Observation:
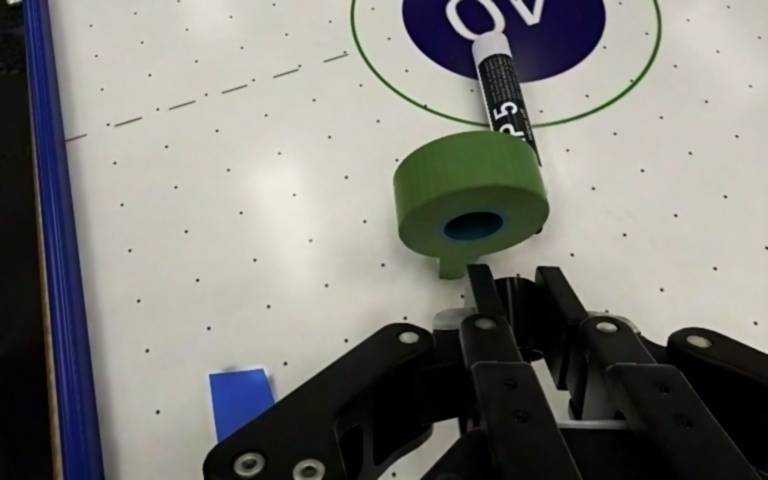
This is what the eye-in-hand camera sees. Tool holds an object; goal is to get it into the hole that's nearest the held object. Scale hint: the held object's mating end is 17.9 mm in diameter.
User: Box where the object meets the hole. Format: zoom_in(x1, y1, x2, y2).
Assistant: zoom_in(400, 160, 610, 370)
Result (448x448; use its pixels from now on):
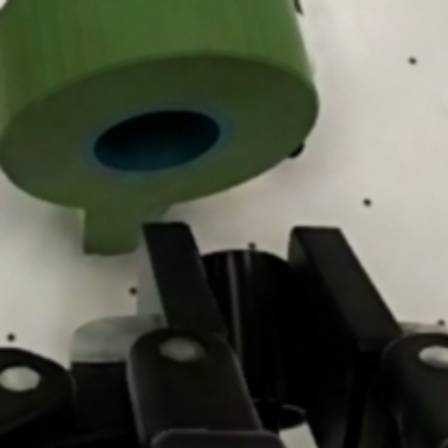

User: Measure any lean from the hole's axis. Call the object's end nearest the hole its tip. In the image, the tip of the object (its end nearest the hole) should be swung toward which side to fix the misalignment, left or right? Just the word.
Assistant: left

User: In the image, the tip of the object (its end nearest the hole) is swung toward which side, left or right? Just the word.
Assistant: right

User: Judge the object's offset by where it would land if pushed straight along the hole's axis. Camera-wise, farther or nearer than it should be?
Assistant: Farther

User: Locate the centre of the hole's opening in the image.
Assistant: [156, 142]

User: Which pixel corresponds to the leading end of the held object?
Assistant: [235, 268]

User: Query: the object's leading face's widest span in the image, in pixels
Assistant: 109 px

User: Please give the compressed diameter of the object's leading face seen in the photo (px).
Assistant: 39 px

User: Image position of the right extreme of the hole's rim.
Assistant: [220, 130]

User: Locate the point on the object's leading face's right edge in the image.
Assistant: [290, 265]

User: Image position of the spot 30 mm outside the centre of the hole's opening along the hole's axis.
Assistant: [189, 320]

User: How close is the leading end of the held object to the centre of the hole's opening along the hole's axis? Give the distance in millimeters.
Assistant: 22 mm

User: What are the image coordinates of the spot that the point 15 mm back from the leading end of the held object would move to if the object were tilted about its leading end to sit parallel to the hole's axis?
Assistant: [255, 364]

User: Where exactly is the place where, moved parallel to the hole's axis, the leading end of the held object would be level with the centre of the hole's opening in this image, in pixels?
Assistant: [208, 139]

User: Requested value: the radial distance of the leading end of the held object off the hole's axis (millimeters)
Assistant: 8 mm
